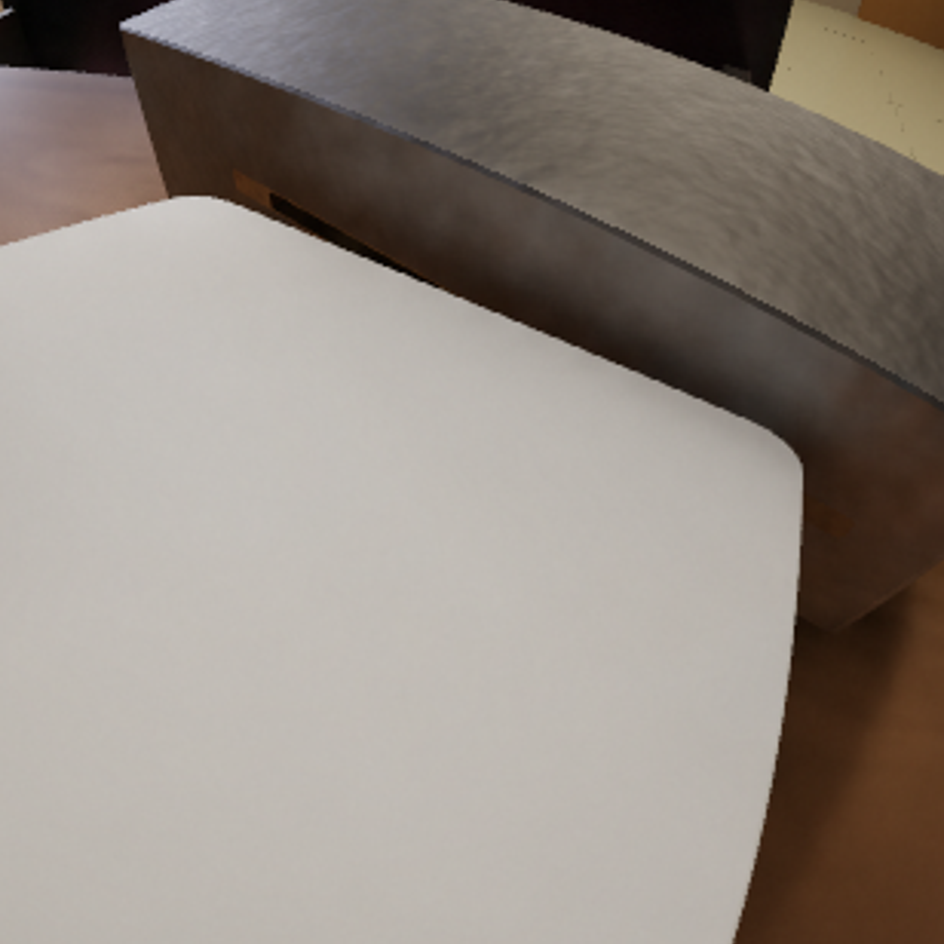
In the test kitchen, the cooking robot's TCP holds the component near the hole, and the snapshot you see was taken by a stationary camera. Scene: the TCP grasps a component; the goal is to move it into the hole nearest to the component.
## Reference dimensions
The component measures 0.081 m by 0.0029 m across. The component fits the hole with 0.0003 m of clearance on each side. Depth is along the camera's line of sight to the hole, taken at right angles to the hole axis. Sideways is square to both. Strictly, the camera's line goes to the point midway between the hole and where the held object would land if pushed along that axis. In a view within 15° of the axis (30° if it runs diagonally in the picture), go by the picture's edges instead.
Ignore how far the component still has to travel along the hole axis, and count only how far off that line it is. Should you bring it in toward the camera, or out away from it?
Out away from it

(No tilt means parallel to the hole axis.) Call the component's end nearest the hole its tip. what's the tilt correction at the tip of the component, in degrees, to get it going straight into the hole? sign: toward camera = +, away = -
+24°

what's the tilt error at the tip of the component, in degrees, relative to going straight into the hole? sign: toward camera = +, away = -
-24°

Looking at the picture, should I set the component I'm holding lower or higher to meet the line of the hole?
lower

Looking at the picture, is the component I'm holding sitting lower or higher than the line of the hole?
higher

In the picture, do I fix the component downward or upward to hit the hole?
Fix it downward in the picture.

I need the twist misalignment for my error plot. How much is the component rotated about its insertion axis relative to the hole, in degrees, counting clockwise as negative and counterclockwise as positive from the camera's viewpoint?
2°

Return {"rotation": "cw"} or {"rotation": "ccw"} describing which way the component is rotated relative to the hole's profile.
{"rotation": "ccw"}

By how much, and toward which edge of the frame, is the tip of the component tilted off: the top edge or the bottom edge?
4° toward the bottom edge

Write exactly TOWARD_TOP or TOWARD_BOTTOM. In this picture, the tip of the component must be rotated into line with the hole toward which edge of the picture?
TOWARD_TOP
